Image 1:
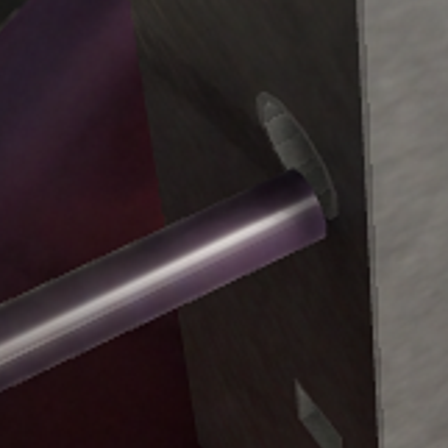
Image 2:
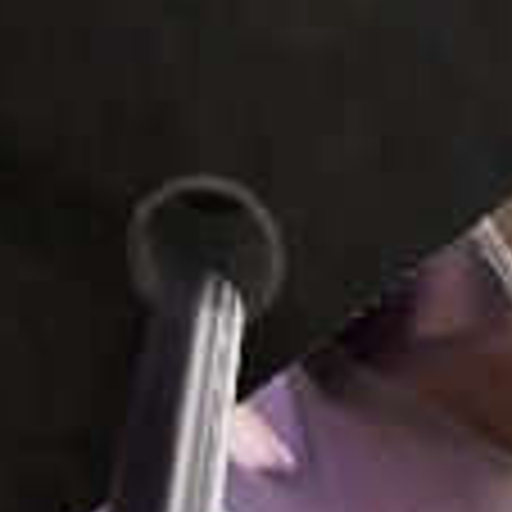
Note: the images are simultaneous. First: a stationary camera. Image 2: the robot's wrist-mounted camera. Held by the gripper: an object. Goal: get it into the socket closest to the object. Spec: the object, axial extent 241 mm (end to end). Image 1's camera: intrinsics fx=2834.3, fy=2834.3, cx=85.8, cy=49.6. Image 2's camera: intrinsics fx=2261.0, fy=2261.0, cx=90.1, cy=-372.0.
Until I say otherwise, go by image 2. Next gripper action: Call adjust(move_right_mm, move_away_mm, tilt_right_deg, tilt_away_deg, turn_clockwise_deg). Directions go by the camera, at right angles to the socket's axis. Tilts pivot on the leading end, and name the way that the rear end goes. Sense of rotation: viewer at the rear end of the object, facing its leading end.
adjust(-0.1, -4.9, 0, 4, 0)
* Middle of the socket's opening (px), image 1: (296, 155)
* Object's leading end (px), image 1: (307, 202)
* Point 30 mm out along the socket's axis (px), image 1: (44, 302)
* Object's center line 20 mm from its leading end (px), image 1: (137, 289)
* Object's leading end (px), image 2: (198, 311)
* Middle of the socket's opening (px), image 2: (205, 254)
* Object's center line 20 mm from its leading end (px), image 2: (186, 402)
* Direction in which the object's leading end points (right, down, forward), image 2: [0.09, -0.06, 0.99]
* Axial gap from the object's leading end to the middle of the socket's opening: 1 mm
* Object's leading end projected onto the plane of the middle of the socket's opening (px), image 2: (198, 306)
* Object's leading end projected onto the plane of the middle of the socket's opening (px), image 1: (316, 197)
